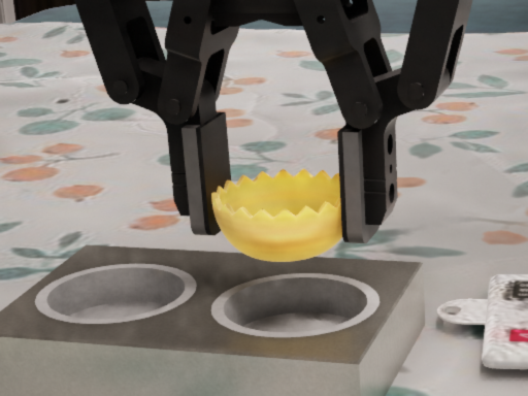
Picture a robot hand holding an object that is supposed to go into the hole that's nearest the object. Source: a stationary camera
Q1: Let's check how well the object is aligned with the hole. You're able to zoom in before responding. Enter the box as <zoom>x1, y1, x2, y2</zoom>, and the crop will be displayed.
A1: <zoom>180, 100, 470, 390</zoom>
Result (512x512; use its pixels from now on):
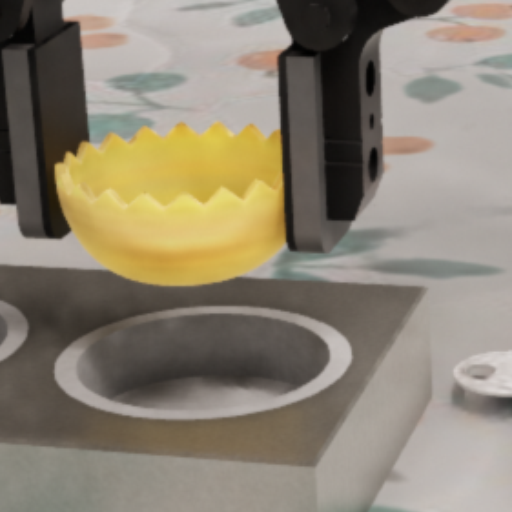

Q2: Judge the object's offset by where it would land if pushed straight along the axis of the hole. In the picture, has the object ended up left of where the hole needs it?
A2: Yes

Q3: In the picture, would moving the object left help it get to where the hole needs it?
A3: No

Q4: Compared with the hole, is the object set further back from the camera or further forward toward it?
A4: Further back

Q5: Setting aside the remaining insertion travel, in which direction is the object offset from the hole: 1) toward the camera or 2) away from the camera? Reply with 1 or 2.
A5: 2

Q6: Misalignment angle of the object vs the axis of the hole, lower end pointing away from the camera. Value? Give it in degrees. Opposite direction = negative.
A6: -1

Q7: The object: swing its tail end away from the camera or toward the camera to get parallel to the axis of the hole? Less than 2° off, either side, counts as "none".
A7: none
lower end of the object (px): (189, 266)
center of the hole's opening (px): (202, 359)
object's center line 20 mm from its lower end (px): (182, 163)
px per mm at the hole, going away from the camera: 2.0
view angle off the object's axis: 71°
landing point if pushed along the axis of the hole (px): (194, 340)
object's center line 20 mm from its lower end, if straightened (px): (182, 164)
